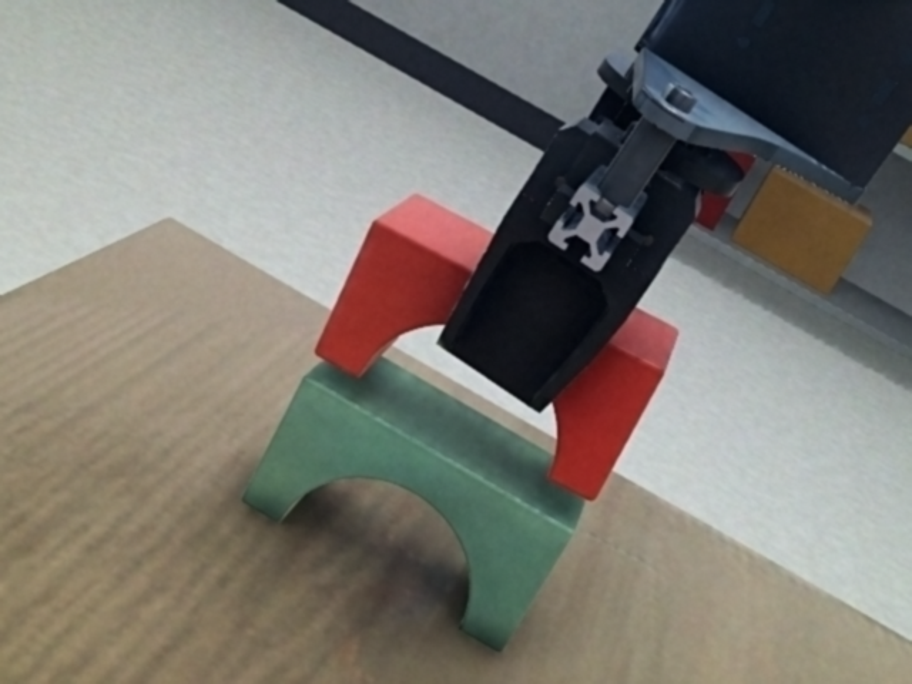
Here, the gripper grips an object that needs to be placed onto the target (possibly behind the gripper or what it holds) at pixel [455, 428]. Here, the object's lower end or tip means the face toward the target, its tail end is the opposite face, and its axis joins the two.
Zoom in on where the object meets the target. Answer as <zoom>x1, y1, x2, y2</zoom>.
<zoom>210, 224, 670, 684</zoom>
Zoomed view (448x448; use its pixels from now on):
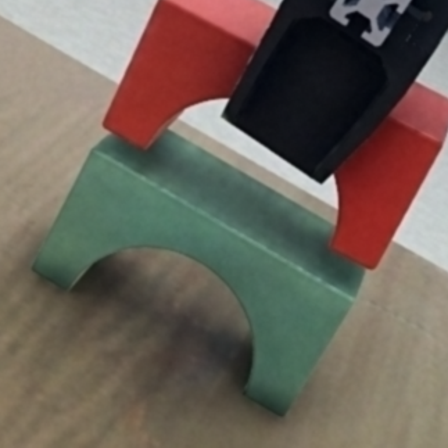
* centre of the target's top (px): (239, 199)
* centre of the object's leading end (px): (252, 176)
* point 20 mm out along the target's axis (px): (284, 117)
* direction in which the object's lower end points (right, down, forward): [-0.41, 0.85, 0.34]
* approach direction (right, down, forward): [-0.45, 0.83, 0.33]
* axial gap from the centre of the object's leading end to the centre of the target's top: 0.6 cm
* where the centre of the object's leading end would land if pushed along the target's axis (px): (239, 199)
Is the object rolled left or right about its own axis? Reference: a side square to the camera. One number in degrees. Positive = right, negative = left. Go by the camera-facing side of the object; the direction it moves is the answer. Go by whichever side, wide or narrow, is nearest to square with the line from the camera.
-3.6
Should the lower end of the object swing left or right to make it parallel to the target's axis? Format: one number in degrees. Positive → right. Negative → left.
-2.4
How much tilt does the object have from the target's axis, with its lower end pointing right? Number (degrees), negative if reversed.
2.4
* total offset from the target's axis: 0.0 cm
